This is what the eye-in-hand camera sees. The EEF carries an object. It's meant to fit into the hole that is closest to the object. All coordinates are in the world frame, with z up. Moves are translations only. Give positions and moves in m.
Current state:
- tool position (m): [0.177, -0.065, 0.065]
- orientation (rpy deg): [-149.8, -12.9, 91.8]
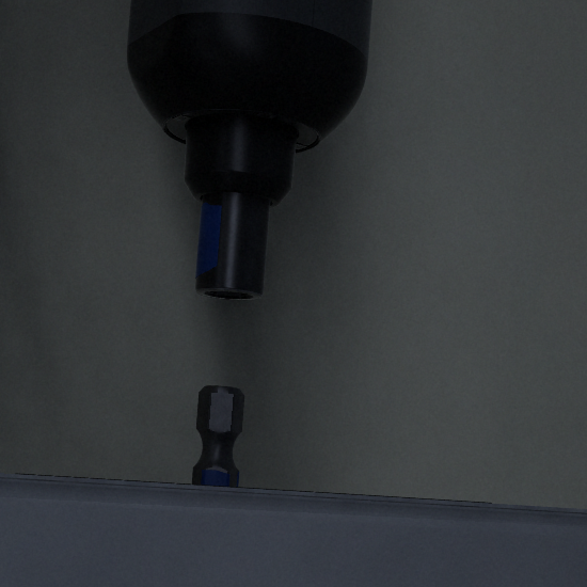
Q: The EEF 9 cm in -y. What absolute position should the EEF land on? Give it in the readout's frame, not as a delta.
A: [0.177, -0.155, 0.065]
